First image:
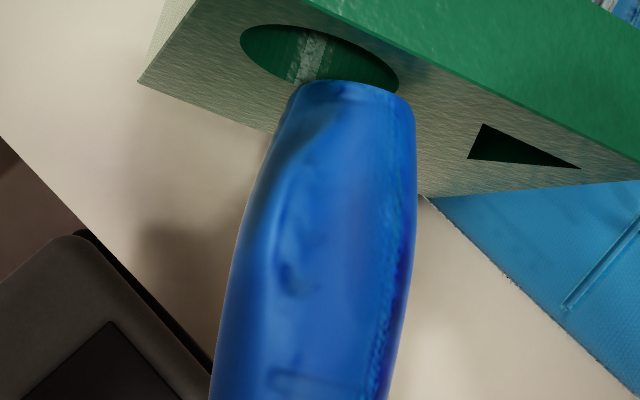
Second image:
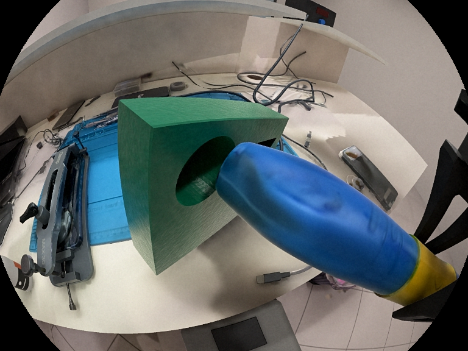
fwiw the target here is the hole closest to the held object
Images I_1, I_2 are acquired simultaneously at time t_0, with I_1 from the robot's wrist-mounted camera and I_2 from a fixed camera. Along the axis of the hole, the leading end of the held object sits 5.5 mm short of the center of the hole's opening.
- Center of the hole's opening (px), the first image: (318, 65)
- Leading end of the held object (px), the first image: (354, 98)
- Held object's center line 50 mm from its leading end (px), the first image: (314, 306)
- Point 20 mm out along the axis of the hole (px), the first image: (295, 143)
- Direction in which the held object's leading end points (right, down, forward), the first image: [0.19, -0.97, 0.17]
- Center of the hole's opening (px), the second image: (208, 173)
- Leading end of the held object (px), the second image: (231, 167)
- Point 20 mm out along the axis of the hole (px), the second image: (240, 198)
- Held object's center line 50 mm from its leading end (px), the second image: (321, 220)
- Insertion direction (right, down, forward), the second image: [-0.76, -0.54, 0.37]
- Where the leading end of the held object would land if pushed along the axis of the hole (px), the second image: (223, 161)
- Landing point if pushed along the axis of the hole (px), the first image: (360, 77)

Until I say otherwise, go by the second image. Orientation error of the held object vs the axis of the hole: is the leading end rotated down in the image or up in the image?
Down

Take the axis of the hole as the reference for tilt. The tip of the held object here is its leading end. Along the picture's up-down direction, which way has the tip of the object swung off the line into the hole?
Downward

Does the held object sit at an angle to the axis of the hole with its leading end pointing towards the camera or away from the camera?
Towards

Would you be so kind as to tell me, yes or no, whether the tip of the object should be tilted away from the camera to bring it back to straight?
Yes

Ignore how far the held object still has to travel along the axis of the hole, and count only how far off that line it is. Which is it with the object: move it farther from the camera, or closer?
Move it closer to the camera, 5.2 mm.

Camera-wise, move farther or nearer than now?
Nearer

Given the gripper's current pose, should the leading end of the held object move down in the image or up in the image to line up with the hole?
Down

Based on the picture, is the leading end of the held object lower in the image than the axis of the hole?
No

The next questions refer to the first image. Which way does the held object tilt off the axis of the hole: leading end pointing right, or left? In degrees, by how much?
Left, 5°
